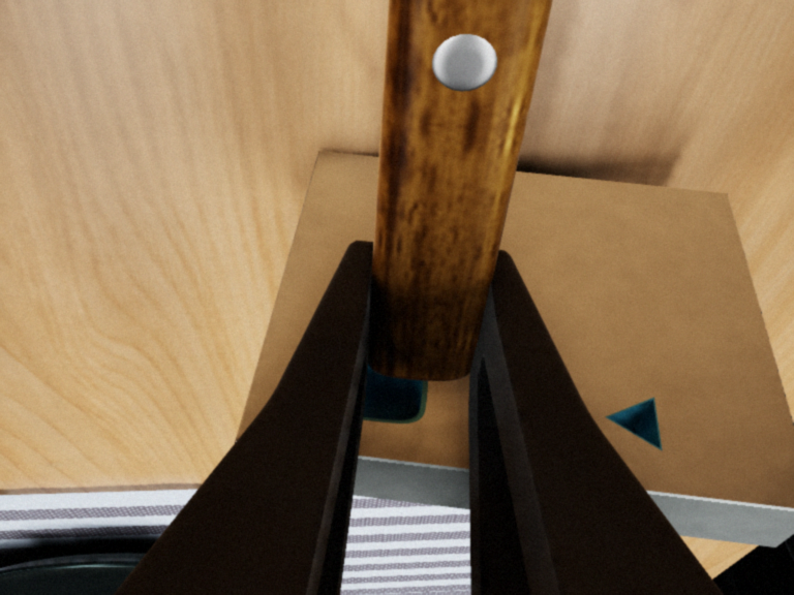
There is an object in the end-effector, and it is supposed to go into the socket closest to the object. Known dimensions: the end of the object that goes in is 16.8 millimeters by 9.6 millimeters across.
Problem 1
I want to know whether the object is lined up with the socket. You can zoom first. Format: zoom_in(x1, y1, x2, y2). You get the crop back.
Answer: zoom_in(180, 0, 630, 450)
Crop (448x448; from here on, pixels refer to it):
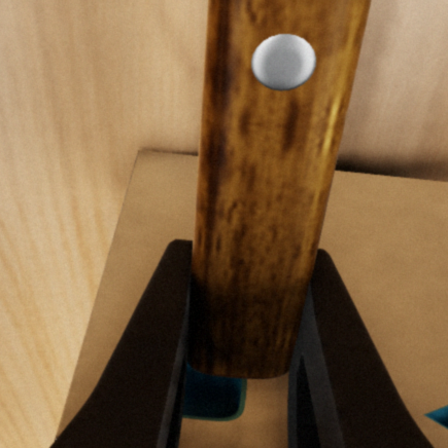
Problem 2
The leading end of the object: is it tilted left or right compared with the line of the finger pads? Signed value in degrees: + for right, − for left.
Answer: 0
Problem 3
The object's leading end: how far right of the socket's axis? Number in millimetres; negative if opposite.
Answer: 8.0
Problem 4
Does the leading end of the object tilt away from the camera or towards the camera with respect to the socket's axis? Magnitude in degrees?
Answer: 0 degrees
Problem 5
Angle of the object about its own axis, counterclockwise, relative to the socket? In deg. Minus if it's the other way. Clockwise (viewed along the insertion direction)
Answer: 4
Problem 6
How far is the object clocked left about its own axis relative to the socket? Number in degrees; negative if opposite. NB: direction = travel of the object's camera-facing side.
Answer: -4
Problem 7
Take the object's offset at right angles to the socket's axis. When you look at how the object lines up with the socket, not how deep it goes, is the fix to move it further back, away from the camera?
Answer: Yes
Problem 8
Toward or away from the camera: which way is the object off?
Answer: Toward the camera
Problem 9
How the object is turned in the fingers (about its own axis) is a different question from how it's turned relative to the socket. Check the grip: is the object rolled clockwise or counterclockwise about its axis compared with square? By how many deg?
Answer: Counterclockwise, 1 degree
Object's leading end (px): (238, 360)
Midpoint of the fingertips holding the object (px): (245, 269)
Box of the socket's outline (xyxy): [135, 358, 241, 418]
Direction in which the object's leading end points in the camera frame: [-0.05, 0.63, 0.77]
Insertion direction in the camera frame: [-0.04, 0.63, 0.78]
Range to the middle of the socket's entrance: 12.1 cm
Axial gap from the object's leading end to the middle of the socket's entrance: 10.6 mm
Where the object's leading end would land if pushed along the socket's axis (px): (234, 394)
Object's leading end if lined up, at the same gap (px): (189, 353)
